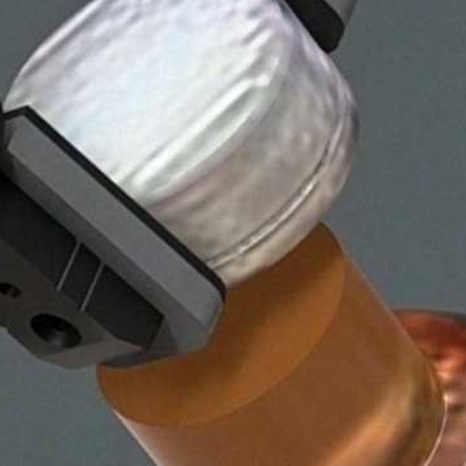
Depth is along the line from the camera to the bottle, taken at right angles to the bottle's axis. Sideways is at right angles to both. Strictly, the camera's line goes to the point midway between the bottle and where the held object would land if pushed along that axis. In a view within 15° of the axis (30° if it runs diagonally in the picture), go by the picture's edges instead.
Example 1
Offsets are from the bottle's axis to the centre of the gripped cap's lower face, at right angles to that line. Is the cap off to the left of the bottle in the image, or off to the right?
It's off to the right.
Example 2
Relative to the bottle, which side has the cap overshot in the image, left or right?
Right
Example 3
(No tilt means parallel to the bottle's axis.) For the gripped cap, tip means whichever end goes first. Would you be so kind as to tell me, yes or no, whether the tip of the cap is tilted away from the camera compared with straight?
Yes
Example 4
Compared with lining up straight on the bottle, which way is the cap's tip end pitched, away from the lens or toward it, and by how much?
Away from the lens, 2°
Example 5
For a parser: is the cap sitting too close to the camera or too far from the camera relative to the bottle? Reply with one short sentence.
It is too far from the camera.
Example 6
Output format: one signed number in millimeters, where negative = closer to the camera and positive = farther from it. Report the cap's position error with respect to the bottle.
12
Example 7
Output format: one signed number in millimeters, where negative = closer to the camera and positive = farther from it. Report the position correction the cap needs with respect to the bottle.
-12
